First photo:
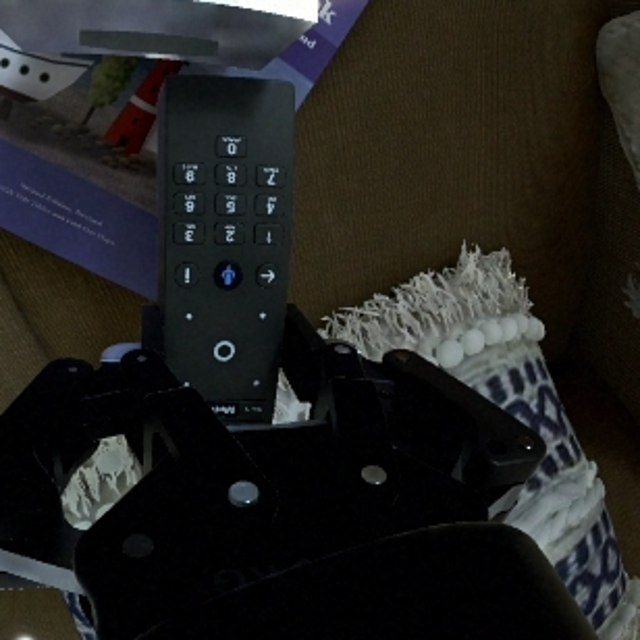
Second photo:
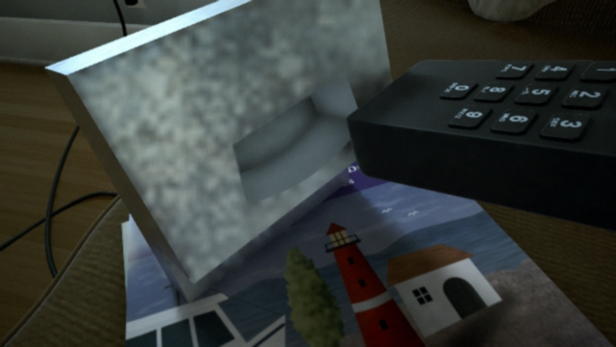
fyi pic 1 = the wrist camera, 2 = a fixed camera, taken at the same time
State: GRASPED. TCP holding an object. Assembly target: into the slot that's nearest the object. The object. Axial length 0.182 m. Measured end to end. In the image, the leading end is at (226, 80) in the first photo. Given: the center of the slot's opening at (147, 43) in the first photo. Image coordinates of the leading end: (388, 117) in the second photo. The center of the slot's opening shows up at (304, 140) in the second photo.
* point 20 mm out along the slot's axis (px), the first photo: (142, 99)
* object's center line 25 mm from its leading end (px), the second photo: (464, 126)
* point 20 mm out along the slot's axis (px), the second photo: (352, 154)
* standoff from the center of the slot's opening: 8.9 mm
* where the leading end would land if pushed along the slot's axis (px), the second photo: (368, 114)
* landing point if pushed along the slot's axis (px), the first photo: (227, 56)
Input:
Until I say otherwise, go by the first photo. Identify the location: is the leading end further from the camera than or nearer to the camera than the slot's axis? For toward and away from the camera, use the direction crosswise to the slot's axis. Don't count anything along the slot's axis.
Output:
further
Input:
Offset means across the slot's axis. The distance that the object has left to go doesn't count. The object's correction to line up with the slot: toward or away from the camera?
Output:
Toward
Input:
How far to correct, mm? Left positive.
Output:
27.5 mm
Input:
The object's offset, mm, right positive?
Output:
27.5 mm
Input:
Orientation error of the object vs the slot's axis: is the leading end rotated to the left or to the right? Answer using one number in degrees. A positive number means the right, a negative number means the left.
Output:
-5.1
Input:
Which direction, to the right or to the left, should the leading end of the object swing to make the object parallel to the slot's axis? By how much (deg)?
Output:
5.1 deg right
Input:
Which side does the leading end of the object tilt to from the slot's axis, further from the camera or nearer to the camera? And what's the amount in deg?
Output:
0.3 deg further
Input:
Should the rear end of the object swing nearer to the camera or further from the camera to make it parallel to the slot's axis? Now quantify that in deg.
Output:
0.3 deg further
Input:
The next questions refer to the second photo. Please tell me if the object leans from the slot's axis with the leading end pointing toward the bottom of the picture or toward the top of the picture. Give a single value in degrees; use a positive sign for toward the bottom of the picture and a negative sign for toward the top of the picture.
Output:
3.6
